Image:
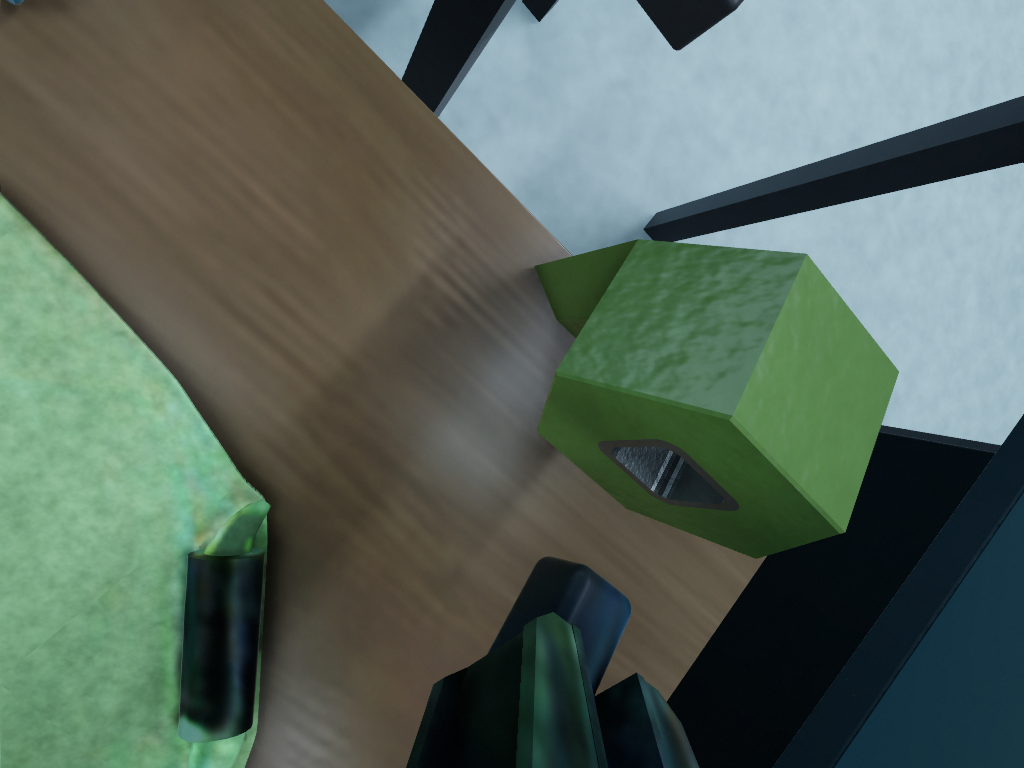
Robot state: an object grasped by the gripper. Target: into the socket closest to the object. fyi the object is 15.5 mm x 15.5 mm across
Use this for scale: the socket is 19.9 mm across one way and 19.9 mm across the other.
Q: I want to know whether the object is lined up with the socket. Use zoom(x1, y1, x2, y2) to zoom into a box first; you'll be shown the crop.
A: zoom(400, 360, 770, 730)
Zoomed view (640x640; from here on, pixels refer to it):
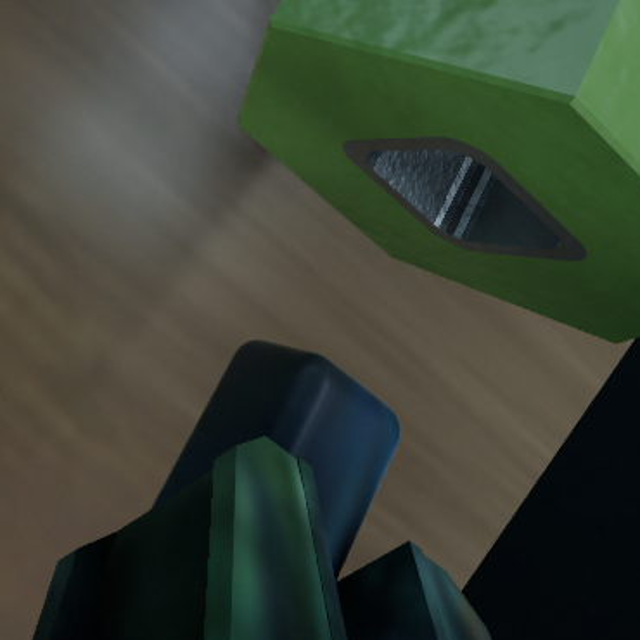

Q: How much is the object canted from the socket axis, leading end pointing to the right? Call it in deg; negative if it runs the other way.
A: -1

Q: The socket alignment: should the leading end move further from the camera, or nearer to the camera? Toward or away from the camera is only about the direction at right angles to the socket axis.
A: further

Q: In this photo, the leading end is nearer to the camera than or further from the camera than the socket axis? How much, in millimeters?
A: 5 mm nearer
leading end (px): [326, 372]
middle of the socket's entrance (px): [458, 199]
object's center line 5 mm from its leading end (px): [305, 415]
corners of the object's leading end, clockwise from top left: [242, 327], [323, 347], [416, 421], [328, 395]
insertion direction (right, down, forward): [0.51, -0.77, 0.38]
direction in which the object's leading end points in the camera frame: [0.50, -0.77, 0.40]
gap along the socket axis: 27 mm
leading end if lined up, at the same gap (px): [359, 401]
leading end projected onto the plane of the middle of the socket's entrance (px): [430, 168]
